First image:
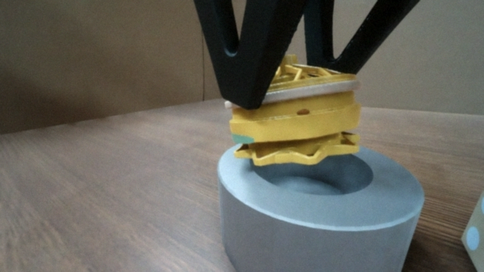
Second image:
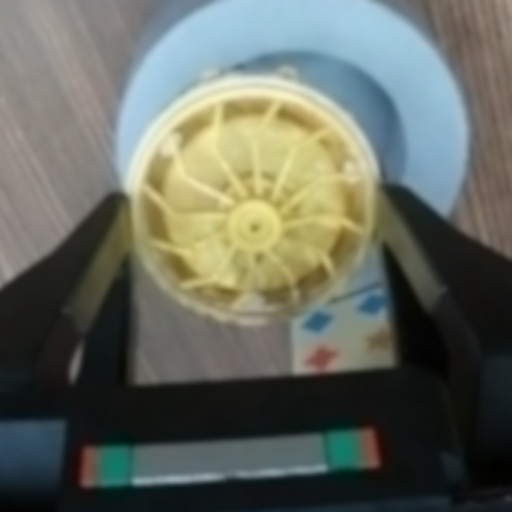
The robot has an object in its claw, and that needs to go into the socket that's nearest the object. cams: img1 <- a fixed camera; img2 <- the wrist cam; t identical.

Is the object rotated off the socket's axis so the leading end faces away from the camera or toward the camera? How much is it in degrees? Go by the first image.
7° toward
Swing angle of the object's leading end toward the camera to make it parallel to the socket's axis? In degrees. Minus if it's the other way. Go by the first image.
-7
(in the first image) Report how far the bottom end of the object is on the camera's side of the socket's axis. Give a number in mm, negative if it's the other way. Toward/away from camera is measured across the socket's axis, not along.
7.2
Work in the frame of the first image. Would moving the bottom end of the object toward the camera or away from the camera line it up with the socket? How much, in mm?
7.2 mm away
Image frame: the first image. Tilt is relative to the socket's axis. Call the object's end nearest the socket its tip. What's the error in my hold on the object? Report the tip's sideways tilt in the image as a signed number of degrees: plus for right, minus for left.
10°
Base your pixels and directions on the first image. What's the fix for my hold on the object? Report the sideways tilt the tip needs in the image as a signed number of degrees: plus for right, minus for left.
-10°
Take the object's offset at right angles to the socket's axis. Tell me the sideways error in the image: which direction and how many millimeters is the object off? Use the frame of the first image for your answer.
Left, 5.8 mm
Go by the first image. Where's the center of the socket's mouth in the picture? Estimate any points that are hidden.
(305, 161)
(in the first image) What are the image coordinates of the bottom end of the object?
(293, 147)
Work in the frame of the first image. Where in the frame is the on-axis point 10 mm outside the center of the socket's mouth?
(307, 140)
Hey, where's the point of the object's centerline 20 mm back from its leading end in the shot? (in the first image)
(287, 99)
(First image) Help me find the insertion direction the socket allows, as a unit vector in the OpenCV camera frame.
[0.02, 0.95, 0.31]
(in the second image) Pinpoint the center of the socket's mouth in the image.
(293, 157)
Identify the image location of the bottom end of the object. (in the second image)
(253, 174)
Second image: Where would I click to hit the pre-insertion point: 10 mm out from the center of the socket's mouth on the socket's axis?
(296, 178)
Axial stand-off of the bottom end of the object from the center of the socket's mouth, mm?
9.0 mm
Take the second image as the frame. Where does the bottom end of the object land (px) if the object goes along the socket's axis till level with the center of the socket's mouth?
(253, 156)
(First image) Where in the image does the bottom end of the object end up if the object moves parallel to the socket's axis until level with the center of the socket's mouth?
(291, 166)
